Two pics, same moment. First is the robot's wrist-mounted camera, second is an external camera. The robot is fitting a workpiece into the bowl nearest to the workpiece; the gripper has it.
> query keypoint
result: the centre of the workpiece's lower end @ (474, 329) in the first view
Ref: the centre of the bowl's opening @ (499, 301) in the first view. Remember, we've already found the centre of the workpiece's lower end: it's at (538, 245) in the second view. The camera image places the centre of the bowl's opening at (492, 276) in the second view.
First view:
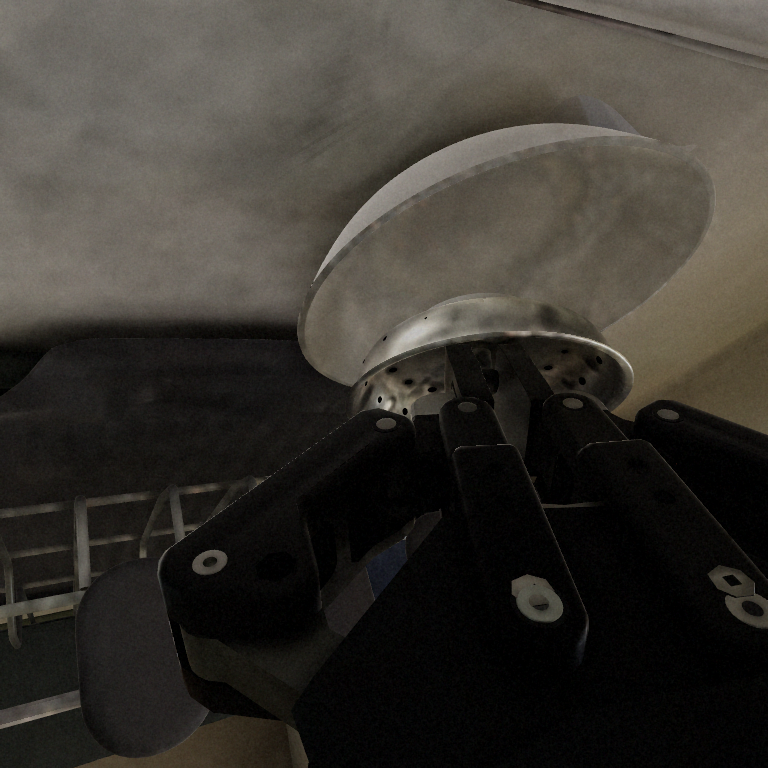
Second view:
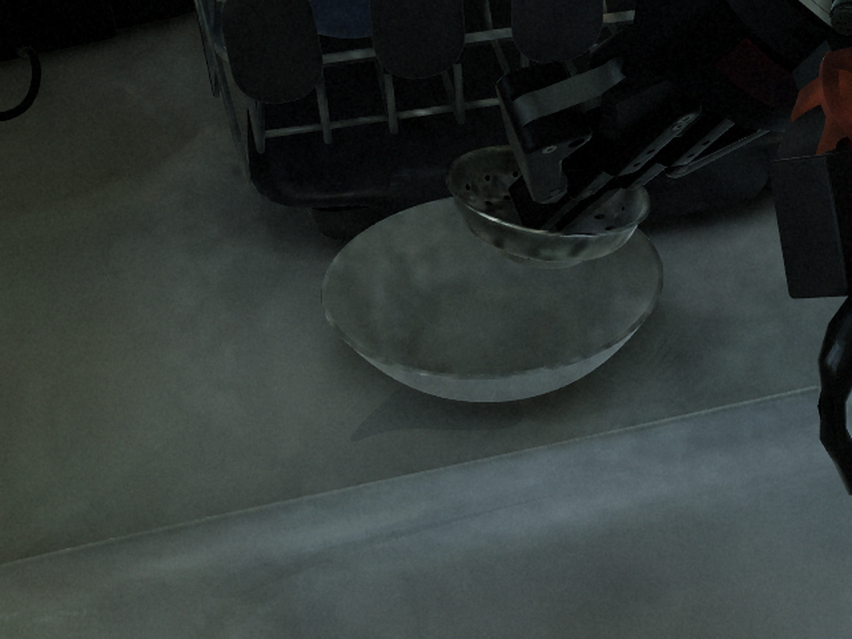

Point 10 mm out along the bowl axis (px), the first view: (509, 326)
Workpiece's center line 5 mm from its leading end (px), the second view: (540, 234)
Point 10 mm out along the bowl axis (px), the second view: (490, 255)
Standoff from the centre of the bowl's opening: 14.0 mm
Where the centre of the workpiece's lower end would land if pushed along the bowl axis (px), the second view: (540, 275)
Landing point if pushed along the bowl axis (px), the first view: (460, 290)

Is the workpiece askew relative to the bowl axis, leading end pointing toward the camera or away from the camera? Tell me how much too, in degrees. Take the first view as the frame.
Away, 7°

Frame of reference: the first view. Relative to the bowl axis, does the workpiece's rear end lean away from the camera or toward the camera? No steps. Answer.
Toward

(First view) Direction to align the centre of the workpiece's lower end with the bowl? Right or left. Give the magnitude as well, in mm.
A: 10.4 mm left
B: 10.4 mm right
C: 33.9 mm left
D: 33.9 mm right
B

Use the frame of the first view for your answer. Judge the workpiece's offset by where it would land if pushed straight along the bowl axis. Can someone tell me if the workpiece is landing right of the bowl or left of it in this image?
It's landing left of it.

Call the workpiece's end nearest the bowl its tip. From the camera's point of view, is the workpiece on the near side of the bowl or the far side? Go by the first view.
The near side.

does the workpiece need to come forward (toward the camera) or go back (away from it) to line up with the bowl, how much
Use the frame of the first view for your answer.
back, 16.6 mm

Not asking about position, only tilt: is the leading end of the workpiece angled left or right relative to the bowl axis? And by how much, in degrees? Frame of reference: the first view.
Right, 11°

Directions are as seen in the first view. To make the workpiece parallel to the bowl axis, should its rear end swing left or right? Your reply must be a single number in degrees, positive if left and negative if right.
-11
